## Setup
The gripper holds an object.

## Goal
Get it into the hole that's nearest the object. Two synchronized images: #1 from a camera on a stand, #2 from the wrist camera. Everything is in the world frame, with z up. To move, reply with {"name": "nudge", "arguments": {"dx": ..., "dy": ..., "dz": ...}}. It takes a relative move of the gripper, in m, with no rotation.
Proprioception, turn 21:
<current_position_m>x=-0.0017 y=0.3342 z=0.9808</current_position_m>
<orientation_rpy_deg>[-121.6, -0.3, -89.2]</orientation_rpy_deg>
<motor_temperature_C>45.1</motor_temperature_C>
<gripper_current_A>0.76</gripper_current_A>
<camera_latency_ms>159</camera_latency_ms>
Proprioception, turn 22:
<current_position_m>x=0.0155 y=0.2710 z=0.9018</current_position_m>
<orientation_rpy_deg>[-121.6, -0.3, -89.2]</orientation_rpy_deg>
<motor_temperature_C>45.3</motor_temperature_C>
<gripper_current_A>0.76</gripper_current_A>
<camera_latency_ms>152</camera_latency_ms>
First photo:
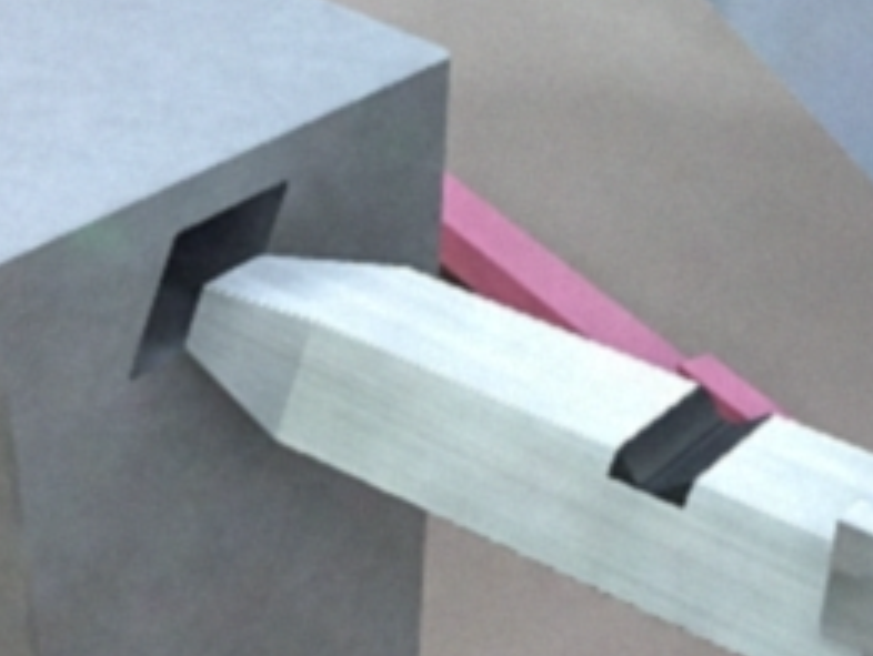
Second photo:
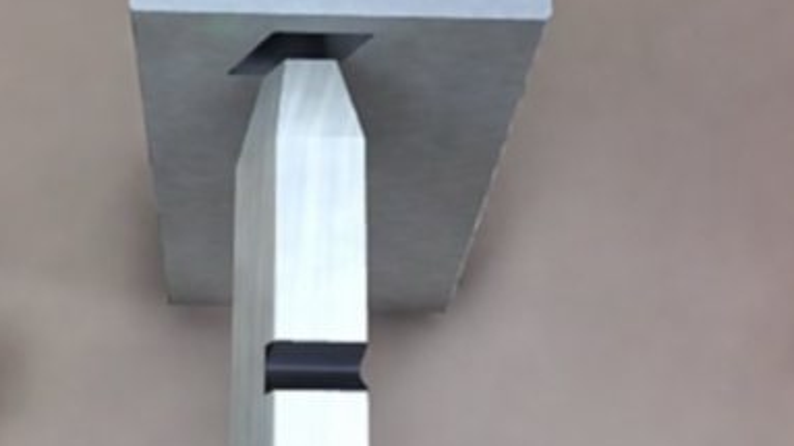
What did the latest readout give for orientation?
[-121.6, -0.3, -89.2]

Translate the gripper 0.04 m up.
{"name": "nudge", "arguments": {"dx": 0.0000, "dy": 0.0000, "dz": 0.0400}}
